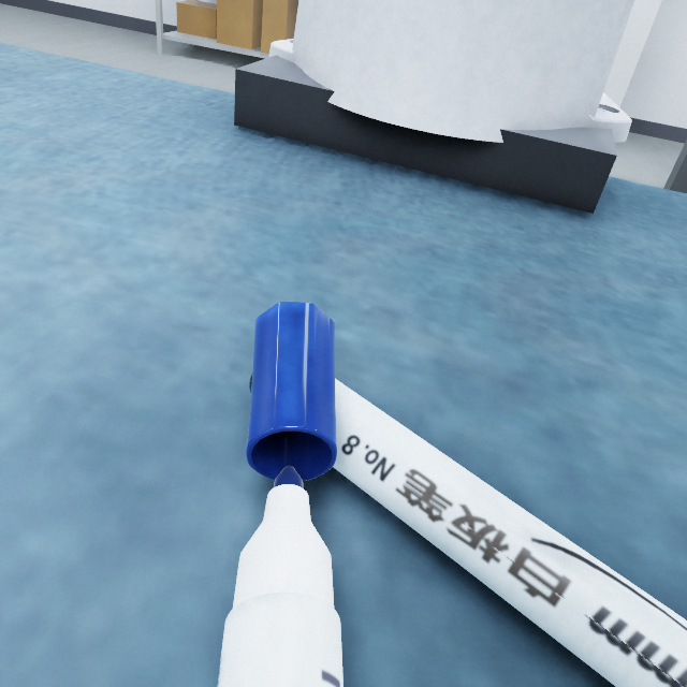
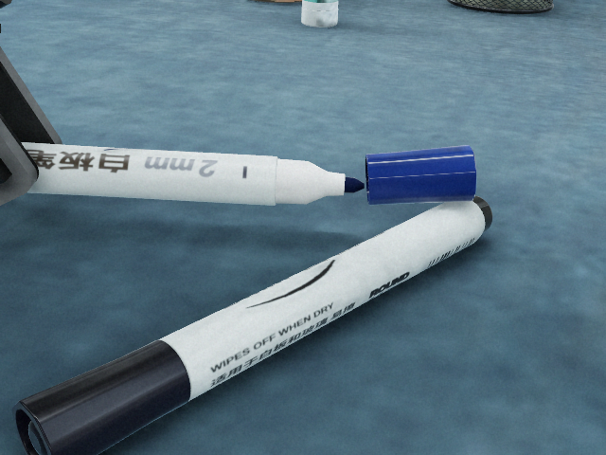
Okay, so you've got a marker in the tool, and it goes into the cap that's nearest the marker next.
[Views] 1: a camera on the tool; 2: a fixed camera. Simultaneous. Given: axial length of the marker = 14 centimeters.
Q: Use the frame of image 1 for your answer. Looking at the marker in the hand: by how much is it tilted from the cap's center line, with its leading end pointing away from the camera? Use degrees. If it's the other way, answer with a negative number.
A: 7

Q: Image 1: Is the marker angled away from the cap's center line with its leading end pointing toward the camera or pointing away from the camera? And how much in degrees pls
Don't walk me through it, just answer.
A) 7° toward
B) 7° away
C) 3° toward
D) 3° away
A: B

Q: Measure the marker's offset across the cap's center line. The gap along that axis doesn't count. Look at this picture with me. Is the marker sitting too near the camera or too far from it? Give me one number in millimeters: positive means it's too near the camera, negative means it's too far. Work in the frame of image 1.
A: -2 mm

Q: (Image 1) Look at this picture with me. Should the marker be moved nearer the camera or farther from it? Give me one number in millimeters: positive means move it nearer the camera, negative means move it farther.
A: +2 mm
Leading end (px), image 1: (289, 468)
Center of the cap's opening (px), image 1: (291, 456)
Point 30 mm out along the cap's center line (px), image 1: (287, 654)
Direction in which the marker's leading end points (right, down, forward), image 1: [-0.05, -0.58, 0.81]
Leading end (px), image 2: (364, 185)
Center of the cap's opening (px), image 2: (367, 179)
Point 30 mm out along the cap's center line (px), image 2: (266, 186)
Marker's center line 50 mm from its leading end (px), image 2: (196, 176)
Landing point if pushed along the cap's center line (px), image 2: (367, 185)
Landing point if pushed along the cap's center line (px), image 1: (289, 463)
